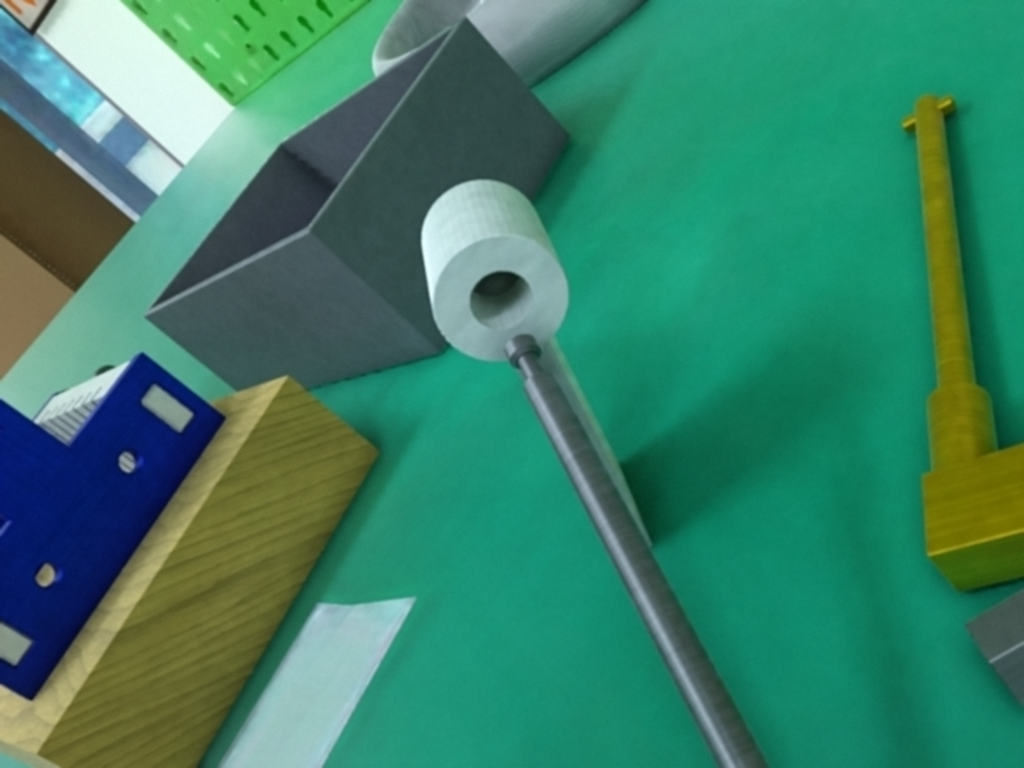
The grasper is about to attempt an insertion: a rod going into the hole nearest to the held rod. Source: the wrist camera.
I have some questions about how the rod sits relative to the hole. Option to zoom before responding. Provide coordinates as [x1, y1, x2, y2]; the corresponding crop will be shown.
[400, 190, 710, 500]
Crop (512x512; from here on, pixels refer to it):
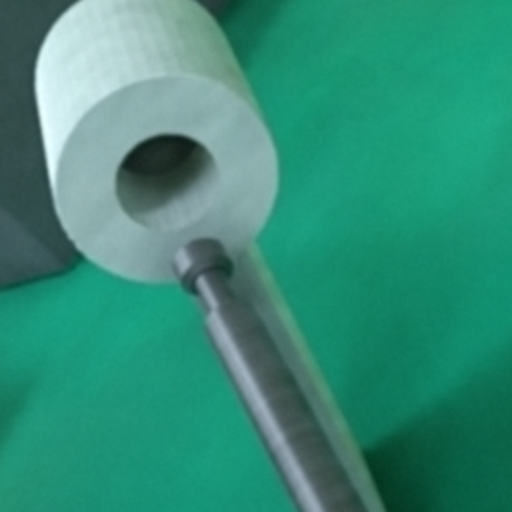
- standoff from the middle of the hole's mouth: 3.3 mm
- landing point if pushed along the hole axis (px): (191, 240)

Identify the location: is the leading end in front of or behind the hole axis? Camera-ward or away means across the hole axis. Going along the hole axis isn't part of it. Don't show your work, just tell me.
behind

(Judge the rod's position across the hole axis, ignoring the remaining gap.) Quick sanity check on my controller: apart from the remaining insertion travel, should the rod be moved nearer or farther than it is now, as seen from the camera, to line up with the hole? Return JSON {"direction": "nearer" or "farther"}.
{"direction": "nearer"}
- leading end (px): (195, 253)
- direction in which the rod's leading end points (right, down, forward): [-0.35, -0.70, 0.63]
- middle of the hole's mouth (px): (167, 182)
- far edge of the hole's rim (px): (182, 228)
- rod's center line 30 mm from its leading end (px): (307, 463)
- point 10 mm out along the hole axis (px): (179, 221)

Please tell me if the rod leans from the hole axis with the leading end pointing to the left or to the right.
left
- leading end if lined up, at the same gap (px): (171, 195)
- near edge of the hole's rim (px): (152, 135)

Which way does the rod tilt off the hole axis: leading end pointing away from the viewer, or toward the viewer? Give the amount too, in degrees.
toward, 22°

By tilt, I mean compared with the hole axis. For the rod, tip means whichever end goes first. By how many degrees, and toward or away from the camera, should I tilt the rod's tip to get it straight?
22 degrees, away from the camera.
